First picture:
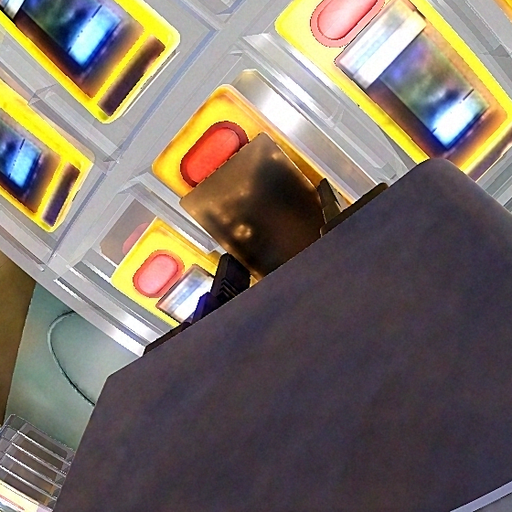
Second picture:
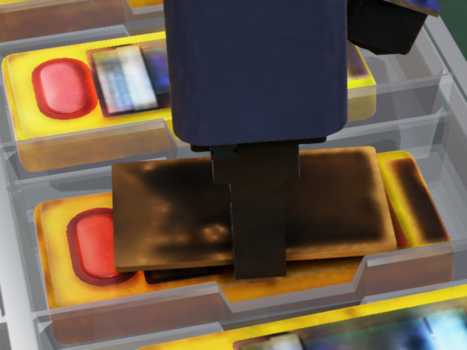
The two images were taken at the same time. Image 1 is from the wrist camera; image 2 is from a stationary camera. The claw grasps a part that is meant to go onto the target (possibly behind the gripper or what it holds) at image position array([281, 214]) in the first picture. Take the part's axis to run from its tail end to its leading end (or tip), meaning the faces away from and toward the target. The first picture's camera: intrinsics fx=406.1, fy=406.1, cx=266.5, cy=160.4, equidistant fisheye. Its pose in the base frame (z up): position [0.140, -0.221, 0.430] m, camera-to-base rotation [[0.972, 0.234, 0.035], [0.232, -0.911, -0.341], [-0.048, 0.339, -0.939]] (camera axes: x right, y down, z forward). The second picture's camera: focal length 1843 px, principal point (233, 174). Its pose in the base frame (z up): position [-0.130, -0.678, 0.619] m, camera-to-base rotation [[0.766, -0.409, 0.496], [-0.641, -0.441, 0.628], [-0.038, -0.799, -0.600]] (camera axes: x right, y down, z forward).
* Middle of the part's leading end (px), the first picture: (280, 231)
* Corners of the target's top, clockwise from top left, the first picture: (221, 83), (404, 252), (326, 313), (146, 170)
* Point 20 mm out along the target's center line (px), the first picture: (280, 234)
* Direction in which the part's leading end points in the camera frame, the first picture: [0.03, -0.34, 0.94]
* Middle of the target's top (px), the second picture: (239, 224)
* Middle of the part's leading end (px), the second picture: (249, 209)
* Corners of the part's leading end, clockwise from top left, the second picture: (111, 168), (374, 150), (397, 253), (114, 272)
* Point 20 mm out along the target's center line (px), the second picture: (237, 175)
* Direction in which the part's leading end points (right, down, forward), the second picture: [0.03, 0.81, 0.59]
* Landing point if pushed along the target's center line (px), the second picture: (250, 230)
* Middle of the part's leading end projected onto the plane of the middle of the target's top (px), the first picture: (280, 222)
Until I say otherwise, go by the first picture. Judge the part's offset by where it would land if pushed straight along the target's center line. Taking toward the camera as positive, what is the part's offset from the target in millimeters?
-5 mm
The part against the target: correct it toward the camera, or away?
toward the camera
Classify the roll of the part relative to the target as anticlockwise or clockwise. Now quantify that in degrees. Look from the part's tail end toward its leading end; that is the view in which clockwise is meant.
Clockwise, 6.5 degrees
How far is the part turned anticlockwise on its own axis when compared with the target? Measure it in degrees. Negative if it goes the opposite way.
-6.5
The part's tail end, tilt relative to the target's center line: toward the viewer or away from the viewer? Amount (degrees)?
Toward, 0.2 degrees
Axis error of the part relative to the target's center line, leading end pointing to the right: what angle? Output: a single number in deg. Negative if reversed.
-0.8
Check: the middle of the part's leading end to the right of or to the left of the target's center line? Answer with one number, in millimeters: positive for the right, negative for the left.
0
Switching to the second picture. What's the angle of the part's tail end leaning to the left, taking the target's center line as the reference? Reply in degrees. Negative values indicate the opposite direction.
-0.4
